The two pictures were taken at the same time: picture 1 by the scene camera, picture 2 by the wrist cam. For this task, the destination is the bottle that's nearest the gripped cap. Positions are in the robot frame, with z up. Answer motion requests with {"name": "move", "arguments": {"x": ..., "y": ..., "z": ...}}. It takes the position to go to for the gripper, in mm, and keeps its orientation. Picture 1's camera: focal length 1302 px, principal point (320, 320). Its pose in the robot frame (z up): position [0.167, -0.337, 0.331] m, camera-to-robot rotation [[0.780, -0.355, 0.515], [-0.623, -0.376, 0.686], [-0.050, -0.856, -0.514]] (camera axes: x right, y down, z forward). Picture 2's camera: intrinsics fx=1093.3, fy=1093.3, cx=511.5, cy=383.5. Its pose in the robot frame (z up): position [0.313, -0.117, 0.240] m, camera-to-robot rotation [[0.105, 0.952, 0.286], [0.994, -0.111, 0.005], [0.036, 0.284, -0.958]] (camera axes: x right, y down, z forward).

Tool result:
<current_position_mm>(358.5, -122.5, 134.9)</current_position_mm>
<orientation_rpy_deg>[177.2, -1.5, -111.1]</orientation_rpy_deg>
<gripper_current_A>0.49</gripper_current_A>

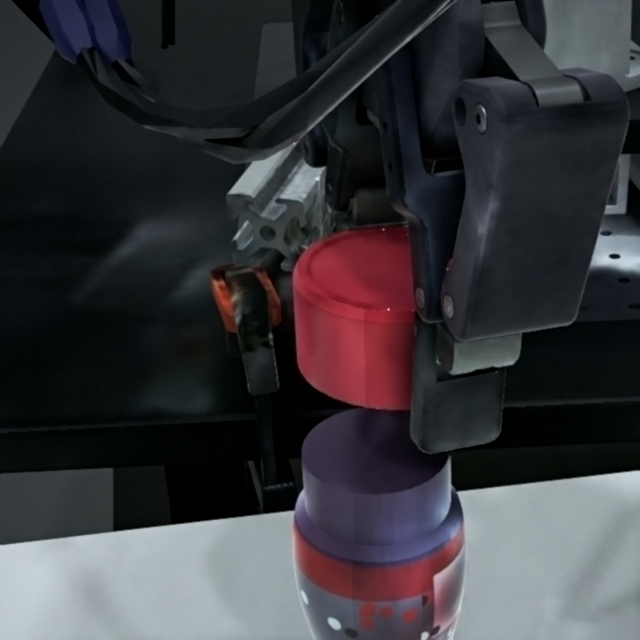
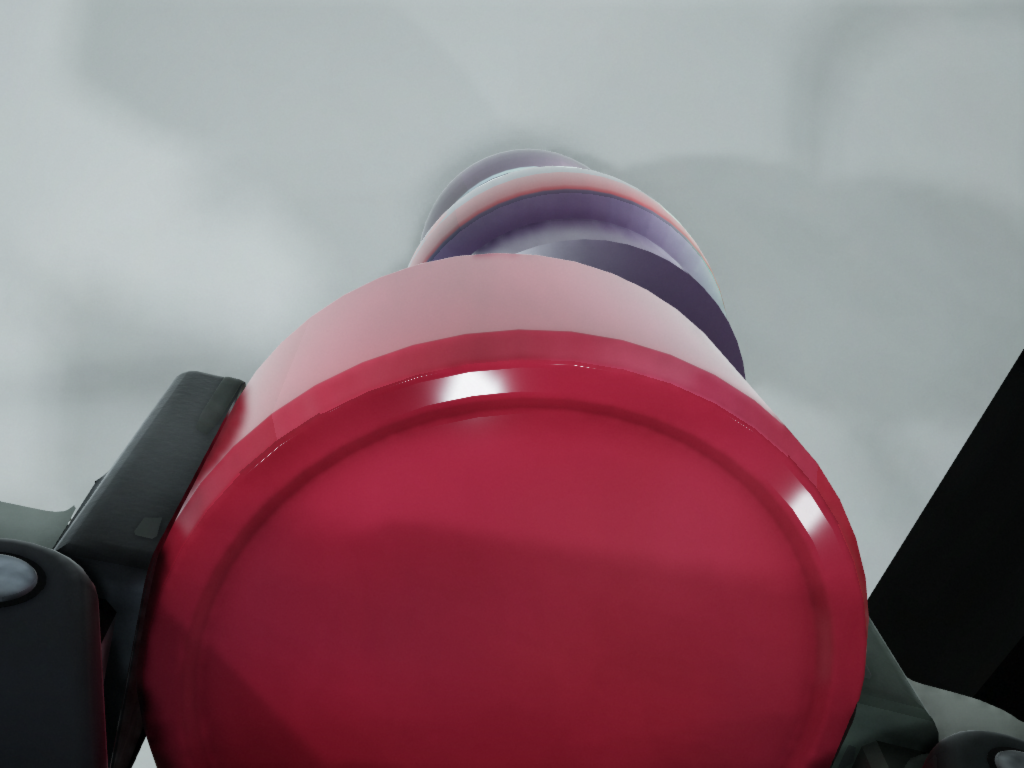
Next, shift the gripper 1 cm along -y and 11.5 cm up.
{"name": "move", "arguments": {"x": 358.5, "y": -132.5, "z": 249.9}}
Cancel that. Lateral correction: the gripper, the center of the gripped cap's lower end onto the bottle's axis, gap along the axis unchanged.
{"name": "move", "arguments": {"x": 360.1, "y": -111.0, "z": 134.9}}
